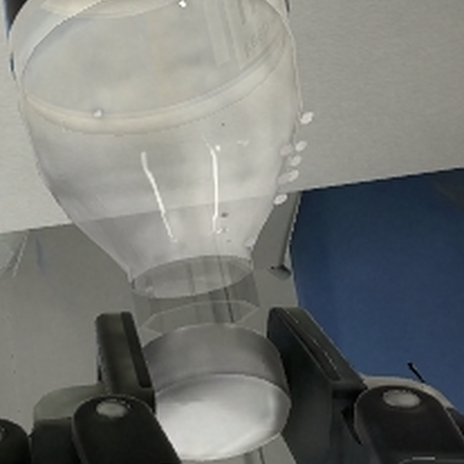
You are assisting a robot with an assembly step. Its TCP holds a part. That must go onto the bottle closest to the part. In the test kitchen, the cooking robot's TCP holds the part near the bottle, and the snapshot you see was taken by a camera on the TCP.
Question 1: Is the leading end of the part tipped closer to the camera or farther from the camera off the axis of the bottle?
Farther

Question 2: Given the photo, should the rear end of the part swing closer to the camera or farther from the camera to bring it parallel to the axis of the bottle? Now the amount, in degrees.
Farther, 23°

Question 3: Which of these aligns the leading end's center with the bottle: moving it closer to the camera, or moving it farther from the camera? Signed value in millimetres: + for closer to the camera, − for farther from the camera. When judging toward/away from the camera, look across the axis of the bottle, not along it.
-2.2
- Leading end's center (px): (202, 368)
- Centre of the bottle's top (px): (198, 318)
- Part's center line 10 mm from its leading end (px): (210, 412)
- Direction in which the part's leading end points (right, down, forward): [-0.01, -0.73, 0.69]
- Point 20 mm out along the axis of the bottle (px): (217, 418)
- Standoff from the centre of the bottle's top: 10.5 mm
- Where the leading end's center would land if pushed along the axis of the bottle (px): (192, 317)
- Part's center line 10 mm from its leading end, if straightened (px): (211, 420)
